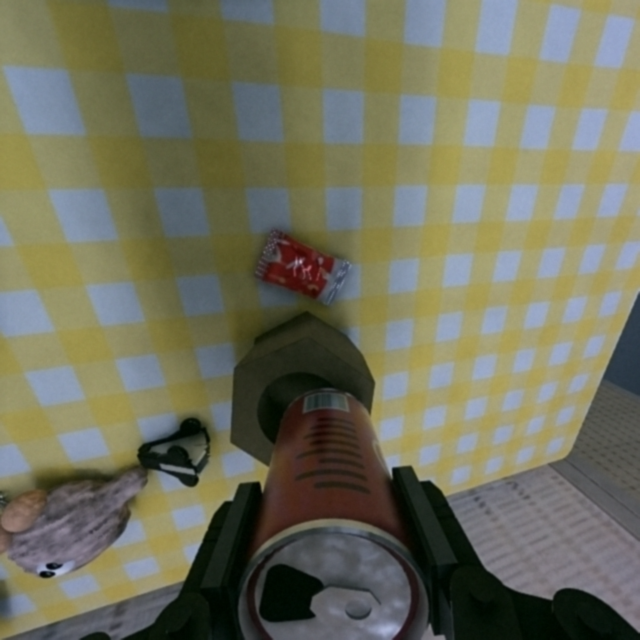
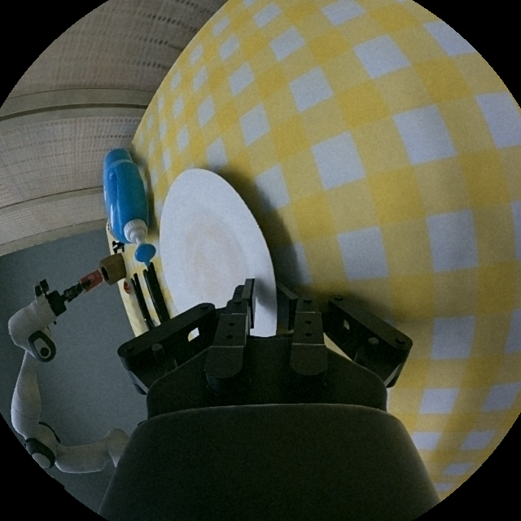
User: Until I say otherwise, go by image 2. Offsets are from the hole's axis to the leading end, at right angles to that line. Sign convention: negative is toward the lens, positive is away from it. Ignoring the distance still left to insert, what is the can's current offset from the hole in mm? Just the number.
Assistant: 15.0
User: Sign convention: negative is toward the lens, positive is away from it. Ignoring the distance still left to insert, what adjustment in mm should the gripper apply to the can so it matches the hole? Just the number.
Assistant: -15.0
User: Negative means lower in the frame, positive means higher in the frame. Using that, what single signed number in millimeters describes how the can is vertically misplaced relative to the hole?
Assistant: +2.5 mm
